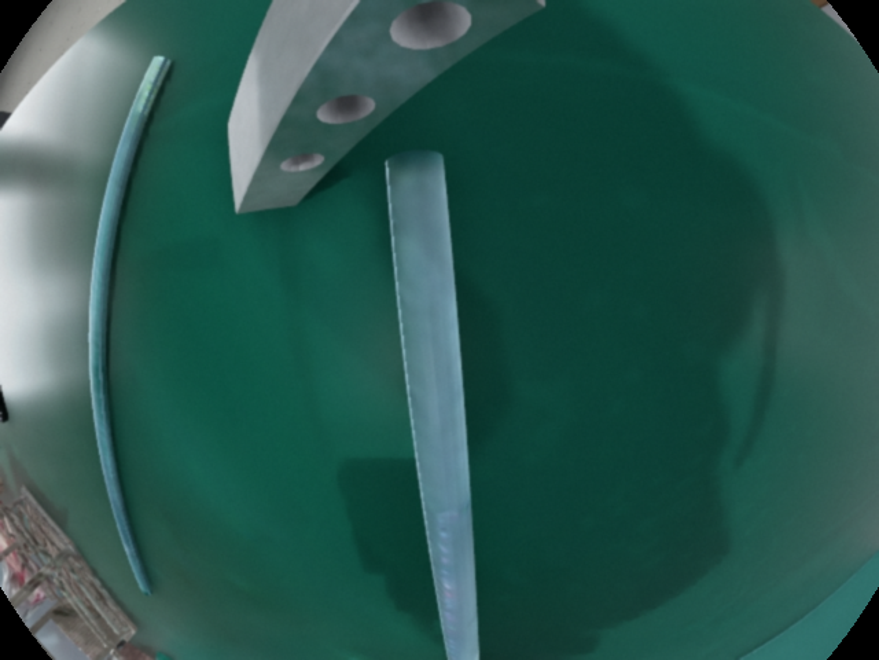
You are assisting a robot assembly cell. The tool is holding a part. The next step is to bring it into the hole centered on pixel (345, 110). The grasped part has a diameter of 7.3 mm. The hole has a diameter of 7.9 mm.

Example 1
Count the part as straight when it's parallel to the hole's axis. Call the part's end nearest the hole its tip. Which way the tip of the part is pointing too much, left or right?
It points too much to the right.
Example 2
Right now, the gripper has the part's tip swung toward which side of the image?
Right
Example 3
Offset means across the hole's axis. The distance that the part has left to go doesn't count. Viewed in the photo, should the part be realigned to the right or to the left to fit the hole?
Left
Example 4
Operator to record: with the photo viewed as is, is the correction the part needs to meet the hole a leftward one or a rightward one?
Leftward
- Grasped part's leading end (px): [414, 160]
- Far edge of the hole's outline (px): [350, 122]
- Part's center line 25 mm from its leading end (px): [431, 352]
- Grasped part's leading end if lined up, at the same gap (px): [356, 172]
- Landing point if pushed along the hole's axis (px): [401, 98]
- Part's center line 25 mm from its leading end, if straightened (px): [452, 348]
